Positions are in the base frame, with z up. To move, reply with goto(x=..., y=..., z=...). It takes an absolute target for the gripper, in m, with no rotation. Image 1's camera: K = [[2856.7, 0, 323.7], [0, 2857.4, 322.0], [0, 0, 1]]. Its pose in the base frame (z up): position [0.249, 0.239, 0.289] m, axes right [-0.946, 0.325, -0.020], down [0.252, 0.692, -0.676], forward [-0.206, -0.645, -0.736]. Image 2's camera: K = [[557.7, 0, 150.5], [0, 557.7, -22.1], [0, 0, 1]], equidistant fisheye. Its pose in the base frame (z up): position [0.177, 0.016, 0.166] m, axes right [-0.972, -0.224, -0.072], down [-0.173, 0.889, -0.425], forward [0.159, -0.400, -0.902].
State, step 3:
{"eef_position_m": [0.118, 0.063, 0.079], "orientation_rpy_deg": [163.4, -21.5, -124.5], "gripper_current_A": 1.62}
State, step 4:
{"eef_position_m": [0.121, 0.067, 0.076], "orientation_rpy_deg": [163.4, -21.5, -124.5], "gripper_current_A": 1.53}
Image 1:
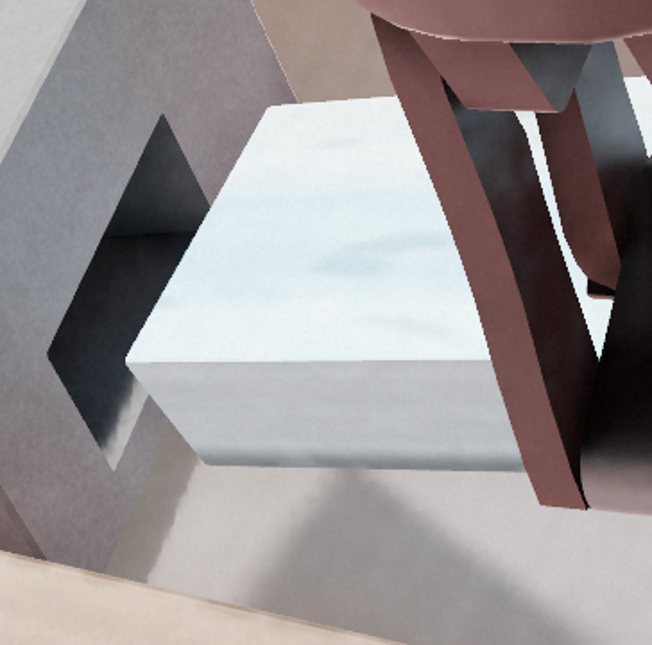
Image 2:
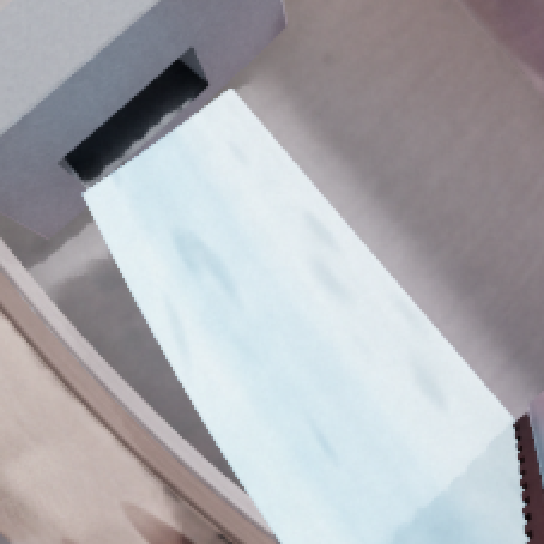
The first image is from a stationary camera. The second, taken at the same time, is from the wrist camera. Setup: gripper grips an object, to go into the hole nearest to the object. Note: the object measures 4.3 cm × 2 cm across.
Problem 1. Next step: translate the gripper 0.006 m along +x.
goto(x=0.127, y=0.067, z=0.076)
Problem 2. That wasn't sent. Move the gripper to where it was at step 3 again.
goto(x=0.118, y=0.063, z=0.079)
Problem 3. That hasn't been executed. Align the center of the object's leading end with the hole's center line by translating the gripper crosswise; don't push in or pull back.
goto(x=0.121, y=0.067, z=0.076)
